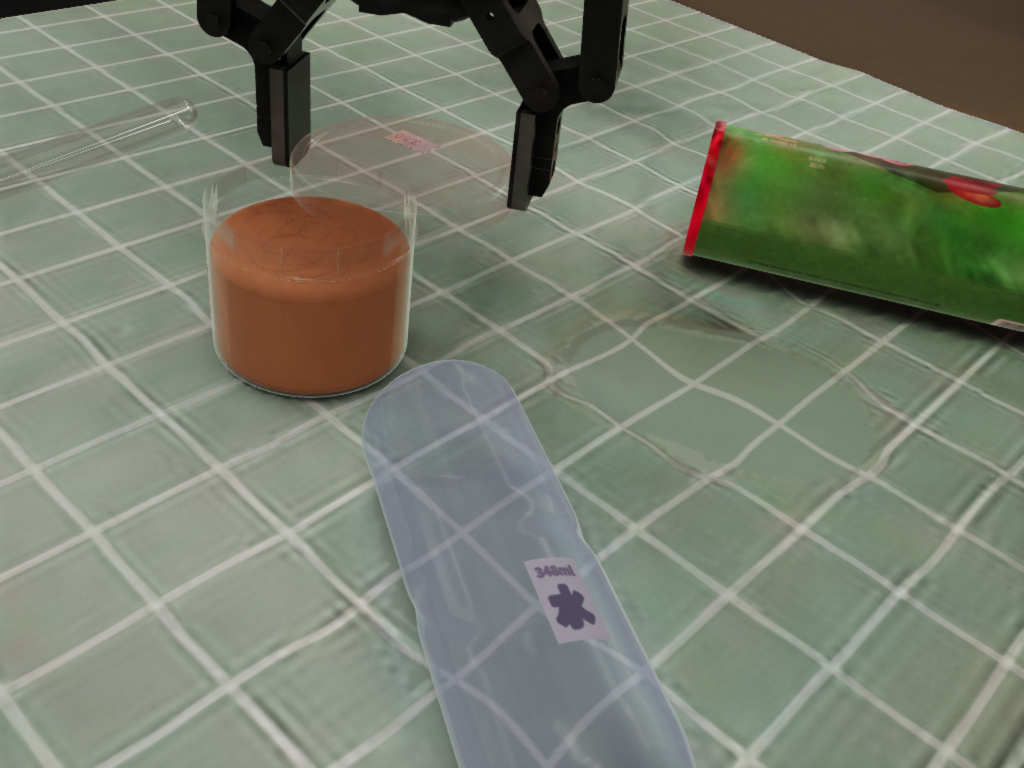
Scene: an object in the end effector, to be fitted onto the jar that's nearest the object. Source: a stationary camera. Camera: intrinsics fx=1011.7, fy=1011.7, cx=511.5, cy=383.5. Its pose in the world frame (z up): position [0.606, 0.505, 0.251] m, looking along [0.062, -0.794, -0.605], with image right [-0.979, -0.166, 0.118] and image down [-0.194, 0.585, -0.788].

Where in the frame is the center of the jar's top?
[312, 198]
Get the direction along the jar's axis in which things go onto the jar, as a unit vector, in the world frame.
[0.00, 0.00, -1.00]
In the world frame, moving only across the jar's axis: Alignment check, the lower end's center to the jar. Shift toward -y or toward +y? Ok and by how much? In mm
6 mm +y
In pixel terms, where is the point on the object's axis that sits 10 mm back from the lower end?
[405, 161]
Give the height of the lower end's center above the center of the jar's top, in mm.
9
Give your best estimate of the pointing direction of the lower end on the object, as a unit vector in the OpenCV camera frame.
[-0.10, 0.79, 0.60]
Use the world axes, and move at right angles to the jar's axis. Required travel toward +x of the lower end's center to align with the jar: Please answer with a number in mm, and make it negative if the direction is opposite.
33
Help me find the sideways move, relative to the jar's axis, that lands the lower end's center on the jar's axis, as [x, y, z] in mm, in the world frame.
[33.4, 6.0, 0.0]
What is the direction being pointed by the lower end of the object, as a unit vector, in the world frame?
[-0.02, 0.01, -1.00]
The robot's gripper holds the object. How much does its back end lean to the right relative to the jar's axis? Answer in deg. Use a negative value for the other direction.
-1
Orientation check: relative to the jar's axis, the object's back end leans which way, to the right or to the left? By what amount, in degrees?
1° left
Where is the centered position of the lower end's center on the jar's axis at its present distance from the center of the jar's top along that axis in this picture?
[312, 177]
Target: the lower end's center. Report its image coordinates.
[404, 186]
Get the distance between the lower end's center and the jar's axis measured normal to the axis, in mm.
34
